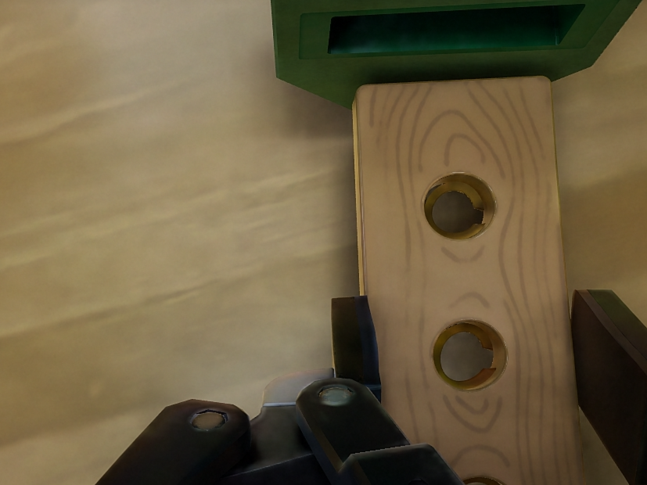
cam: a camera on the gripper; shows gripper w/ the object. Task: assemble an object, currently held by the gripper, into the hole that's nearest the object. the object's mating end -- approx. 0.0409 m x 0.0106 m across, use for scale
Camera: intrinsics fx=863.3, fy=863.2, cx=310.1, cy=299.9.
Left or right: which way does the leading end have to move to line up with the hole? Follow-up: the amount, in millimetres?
1.4 mm right

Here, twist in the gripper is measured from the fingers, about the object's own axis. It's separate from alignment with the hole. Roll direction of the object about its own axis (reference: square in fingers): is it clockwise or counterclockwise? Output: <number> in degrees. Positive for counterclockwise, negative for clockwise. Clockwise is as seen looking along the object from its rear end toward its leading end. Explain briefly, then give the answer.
Across its leading end, its midline runs from [354, 86] to [542, 79]
Square in the fingers, that would run from [354, 86] to [542, 79]
So it's rolled about 0°
Answer: 0

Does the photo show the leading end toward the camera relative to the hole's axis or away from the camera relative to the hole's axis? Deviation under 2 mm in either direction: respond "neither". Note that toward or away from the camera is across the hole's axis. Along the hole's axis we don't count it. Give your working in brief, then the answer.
Leading end at [448, 83], hole at [451, 30]
Gap along the axis ≈ 2.1 mm
Pushed straight in, it lands at [447, 73]
Its miss has a component of 43.0 px away from the camera
Scale that way ≈ 2.13 px/mm
Offset = 43.0 / 2.13 = 20.2 mm
Answer: away

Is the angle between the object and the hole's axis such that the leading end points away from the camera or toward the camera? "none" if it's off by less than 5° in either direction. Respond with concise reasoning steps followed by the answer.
If it were straight, the object would be seen about 67° from end-on
It's seen about 67° from end-on
Its rear end leans 67 - 67 = 0°
Answer: none

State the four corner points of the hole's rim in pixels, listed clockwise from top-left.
[330, 13], [586, 4], [559, 44], [327, 54]

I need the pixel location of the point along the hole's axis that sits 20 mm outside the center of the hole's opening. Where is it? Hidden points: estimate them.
[458, 130]

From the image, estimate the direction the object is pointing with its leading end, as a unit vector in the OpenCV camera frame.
[-0.04, -0.99, 0.17]

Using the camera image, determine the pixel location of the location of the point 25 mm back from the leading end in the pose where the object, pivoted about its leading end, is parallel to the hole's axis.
[456, 196]

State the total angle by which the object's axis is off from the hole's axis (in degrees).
1
